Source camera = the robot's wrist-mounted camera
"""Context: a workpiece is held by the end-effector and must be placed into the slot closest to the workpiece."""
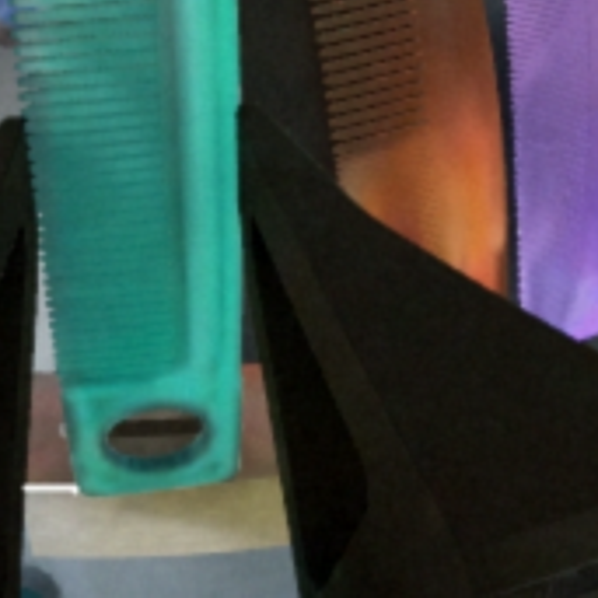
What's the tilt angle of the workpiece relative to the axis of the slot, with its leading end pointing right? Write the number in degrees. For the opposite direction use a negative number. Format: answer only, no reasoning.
3.4
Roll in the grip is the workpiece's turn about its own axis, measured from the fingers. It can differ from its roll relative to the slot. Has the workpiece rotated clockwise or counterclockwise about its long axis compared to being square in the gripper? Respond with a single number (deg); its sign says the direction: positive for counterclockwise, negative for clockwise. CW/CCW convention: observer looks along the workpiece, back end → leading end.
5.9
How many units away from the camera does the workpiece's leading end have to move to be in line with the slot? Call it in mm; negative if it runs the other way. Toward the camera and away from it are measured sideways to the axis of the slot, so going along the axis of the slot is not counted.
20.4
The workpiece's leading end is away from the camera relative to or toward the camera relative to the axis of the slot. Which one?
toward
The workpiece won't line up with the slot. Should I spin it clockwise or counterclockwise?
Spin it 5.0° clockwise.
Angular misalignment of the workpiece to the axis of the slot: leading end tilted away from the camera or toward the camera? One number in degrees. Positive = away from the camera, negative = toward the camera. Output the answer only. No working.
-6.1
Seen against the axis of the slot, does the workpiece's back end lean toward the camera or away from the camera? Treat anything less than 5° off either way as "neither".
away
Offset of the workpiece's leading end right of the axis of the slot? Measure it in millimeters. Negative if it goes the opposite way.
4.6
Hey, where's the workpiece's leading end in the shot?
(159,485)
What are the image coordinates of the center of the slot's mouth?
(135,428)
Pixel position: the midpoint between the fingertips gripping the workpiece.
(133,144)
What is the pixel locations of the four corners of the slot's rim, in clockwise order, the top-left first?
(61,420), (208,416), (211,433), (60,437)
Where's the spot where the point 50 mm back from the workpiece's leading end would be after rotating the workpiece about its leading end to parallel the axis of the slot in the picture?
(164,314)
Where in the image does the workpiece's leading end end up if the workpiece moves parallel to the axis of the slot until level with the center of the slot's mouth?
(158,509)
